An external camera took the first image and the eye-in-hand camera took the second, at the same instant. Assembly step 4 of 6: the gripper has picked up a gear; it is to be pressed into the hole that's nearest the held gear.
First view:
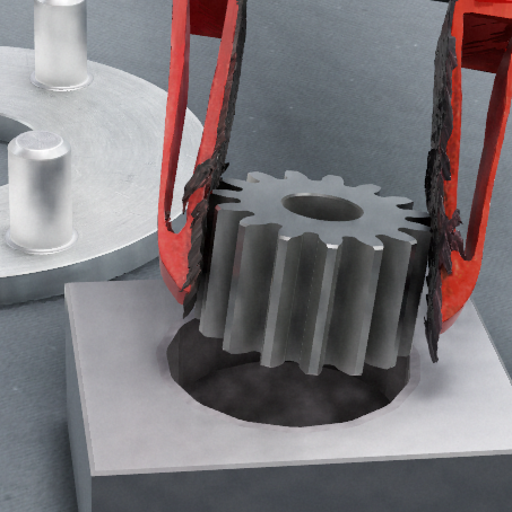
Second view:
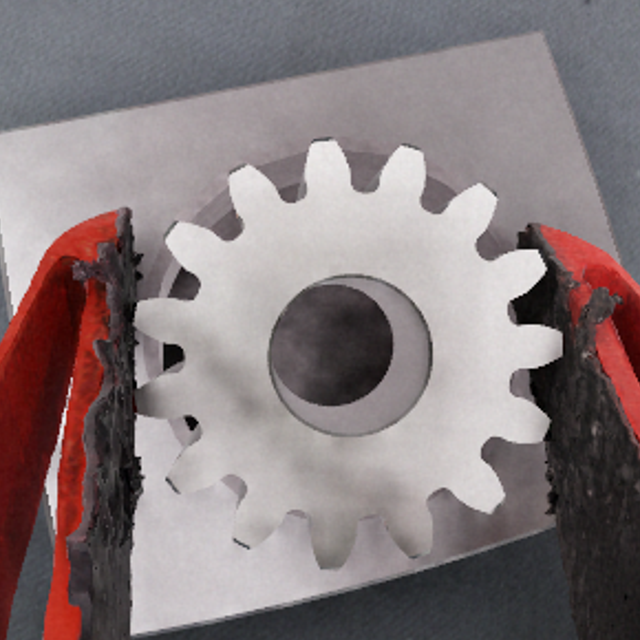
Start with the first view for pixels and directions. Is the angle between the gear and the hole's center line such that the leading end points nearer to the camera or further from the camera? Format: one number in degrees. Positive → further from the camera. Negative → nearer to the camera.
-9.1
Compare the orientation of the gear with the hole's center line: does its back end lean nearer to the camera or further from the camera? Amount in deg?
9.1° further
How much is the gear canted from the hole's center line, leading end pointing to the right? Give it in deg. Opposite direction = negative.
-4.8
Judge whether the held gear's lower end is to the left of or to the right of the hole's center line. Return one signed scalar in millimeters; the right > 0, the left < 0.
2
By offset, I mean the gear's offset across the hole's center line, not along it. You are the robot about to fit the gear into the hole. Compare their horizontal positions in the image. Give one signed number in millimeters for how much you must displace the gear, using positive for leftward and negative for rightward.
+2 mm
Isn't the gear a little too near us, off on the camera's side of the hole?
No
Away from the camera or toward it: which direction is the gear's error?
Away from the camera.
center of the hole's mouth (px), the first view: (288, 359)
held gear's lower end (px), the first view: (303, 331)
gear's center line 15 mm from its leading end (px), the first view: (314, 258)
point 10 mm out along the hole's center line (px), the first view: (291, 314)
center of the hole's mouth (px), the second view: (344, 323)
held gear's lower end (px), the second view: (331, 345)
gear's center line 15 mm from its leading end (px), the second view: (342, 351)
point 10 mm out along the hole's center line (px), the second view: (358, 311)
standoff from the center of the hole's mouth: 4 mm
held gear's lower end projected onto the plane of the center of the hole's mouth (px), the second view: (326, 349)
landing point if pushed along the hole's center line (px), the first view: (301, 350)
